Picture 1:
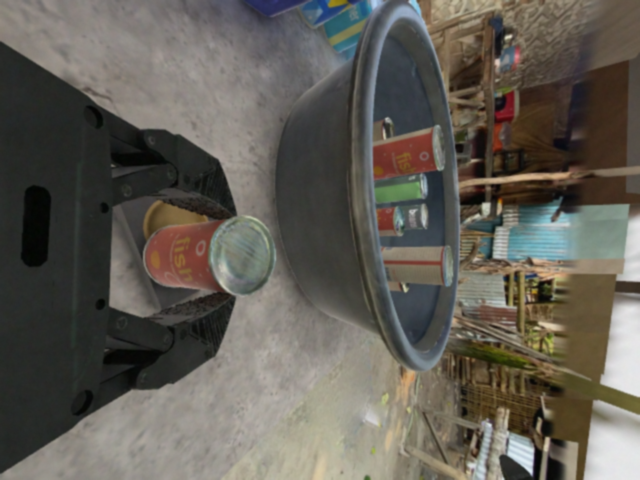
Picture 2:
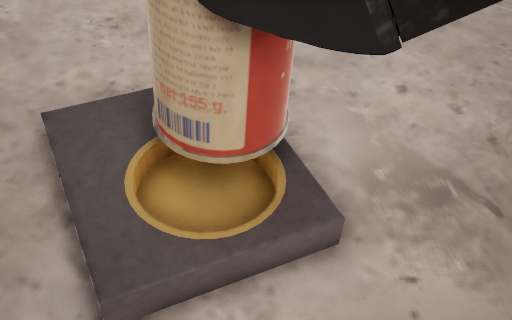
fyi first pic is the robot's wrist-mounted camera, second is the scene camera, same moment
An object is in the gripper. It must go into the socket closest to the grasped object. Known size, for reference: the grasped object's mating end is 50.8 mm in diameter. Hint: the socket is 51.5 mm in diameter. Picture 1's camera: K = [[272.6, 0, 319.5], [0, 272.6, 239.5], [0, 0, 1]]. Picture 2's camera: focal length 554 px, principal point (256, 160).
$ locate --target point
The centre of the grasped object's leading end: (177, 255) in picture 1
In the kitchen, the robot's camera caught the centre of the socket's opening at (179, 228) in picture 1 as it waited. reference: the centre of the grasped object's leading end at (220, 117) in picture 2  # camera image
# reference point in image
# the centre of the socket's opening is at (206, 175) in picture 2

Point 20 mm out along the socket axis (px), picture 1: (192, 227)
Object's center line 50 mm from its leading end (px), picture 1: (212, 255)
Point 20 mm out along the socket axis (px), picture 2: (205, 133)
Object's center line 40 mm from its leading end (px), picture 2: (222, 22)
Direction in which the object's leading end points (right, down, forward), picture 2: [-0.06, 0.72, 0.69]
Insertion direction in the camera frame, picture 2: [-0.05, 0.73, 0.69]
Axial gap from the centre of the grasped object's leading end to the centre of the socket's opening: 7.8 mm
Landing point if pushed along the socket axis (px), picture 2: (220, 132)
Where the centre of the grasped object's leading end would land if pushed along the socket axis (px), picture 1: (172, 255)
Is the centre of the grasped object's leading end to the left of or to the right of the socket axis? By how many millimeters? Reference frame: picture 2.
Right, 5.5 mm
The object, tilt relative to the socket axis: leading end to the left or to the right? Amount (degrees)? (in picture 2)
Left, 1°
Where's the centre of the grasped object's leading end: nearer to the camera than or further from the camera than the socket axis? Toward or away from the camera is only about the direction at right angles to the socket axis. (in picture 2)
Further
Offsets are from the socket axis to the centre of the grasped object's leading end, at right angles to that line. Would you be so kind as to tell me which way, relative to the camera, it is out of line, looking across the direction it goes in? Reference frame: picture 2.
Away from the camera
